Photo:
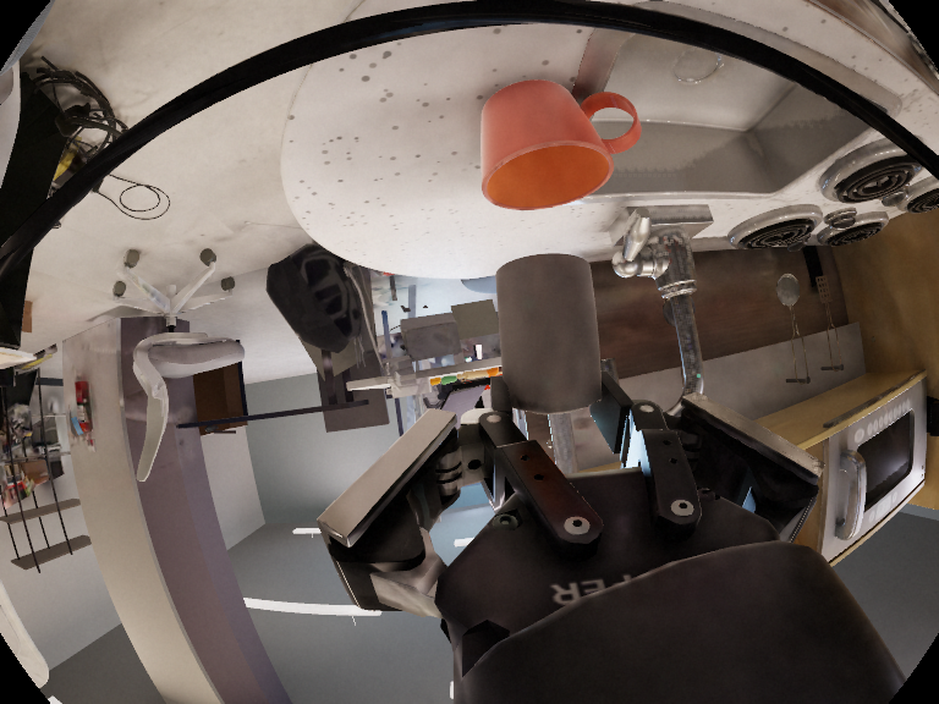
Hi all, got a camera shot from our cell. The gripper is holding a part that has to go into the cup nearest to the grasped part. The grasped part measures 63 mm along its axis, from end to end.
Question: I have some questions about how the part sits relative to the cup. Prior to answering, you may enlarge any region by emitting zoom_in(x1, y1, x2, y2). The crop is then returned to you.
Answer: zoom_in(350, 90, 740, 480)
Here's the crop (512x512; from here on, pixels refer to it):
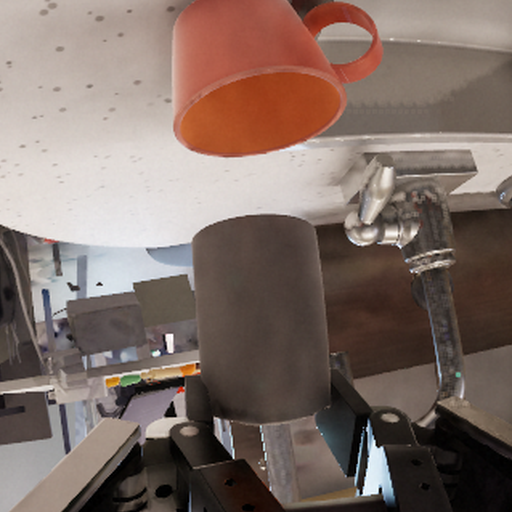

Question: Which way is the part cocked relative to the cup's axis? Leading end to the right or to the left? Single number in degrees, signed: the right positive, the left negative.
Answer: +5

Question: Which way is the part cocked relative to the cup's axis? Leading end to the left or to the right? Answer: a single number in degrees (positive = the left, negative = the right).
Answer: -5

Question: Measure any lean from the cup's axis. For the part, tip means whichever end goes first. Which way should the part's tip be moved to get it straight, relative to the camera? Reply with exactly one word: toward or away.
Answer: toward

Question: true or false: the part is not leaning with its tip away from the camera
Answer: false

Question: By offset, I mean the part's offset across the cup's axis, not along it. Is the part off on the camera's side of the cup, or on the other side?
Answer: the other side

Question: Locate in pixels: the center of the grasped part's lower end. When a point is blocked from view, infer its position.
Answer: (253, 236)

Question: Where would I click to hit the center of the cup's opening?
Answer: (261, 119)

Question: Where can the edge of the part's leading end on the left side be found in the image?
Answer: (192, 244)

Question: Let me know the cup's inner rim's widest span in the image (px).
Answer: 164

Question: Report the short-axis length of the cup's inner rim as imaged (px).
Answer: 76

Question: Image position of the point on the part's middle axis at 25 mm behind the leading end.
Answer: (260, 307)

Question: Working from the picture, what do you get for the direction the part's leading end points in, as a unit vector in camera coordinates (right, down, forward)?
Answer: [-0.05, -0.99, 0.14]

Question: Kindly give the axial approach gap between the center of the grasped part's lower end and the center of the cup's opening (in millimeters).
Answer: 34.1

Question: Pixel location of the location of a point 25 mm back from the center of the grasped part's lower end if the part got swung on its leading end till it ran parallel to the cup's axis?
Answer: (267, 307)

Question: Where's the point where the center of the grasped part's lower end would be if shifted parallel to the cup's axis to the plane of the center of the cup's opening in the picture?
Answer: (233, 148)

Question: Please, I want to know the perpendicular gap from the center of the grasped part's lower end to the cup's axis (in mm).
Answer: 21.6
